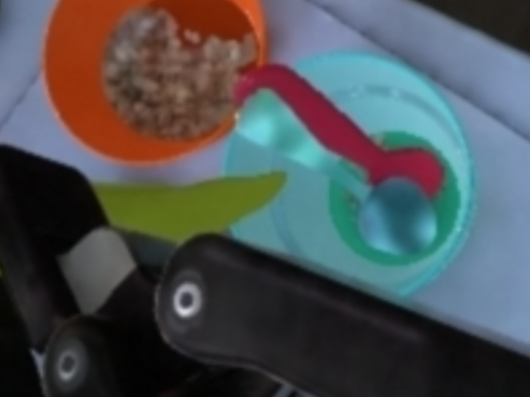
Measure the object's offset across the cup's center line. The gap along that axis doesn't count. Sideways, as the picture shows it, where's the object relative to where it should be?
Too far left
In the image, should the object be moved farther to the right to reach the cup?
Yes
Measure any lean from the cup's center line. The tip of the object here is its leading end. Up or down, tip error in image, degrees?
Up 5°
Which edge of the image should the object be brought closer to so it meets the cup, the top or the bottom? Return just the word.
top
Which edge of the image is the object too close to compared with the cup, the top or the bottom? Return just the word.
bottom
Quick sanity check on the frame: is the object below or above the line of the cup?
Below
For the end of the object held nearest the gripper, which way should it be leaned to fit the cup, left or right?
right
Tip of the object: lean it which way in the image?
Left
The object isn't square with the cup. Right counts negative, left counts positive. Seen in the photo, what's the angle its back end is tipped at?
5°
